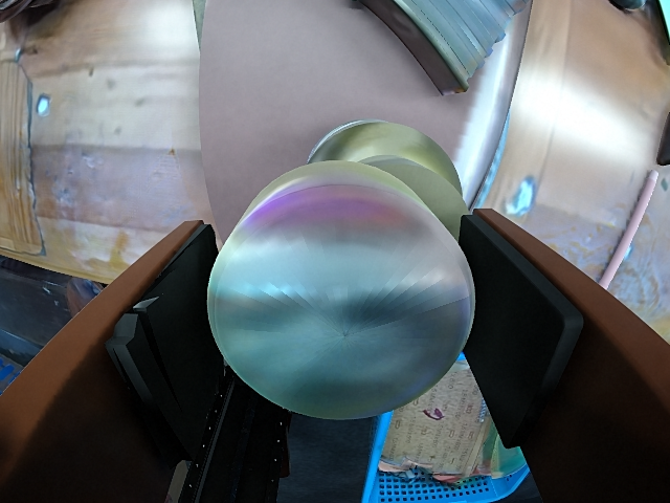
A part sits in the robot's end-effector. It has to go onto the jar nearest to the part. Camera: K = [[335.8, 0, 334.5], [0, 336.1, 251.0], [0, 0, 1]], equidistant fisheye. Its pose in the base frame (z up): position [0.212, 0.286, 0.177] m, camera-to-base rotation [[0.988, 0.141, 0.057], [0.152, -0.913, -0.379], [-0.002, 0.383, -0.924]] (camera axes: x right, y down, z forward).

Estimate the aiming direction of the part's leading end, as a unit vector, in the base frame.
[-0.02, 0.02, -1.00]
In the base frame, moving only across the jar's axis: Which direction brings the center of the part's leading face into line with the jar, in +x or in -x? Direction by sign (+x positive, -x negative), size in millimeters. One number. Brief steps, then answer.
Move right ≈ 15.4 mm, along [0.91, 0.41, 0.00]
Move away from the camera ≈ 0.3 mm, along [0.41, -0.91, 0.00]
x: 15.4 × 0.91 + 0.3 × 0.41 = 14.1 mm
Final answer: 14.1
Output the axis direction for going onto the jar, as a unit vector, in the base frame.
[0.00, 0.00, -1.00]
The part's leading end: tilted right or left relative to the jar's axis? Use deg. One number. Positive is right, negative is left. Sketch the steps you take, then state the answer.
Leading end at [339, 272]
20 mm back along its center line: [342, 326]
If it were straight, that would be at [340, 324]
The difference has a component of 1.5 px right
At about 5.95 px/mm, that's 1.5 / 5.95 = 0.3 mm
Its tail end leans asin(0.3 / 20) = 1° that way, so its leading end points left
Final answer: -1
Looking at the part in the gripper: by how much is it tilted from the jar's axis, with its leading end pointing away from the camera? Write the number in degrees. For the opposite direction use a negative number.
-1
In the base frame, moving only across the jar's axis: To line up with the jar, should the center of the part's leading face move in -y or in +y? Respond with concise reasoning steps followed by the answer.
Move right ≈ 15.4 mm, along [0.91, 0.41, 0.00]
Move away from the camera ≈ 0.3 mm, along [0.41, -0.91, 0.00]
y: 15.4 × 0.41 + 0.3 × -0.91 = 6.0 mm
Final answer: +y
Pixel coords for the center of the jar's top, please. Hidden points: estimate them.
[399, 240]
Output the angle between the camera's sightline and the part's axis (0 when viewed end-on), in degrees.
27
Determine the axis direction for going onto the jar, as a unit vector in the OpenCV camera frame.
[0.00, -0.38, 0.92]
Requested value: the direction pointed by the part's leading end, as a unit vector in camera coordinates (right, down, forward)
[-0.02, -0.40, 0.92]
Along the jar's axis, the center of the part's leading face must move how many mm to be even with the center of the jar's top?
10.2 mm
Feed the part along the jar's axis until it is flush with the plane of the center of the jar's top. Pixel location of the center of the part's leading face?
[338, 254]
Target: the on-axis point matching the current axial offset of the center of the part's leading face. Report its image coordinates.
[407, 256]
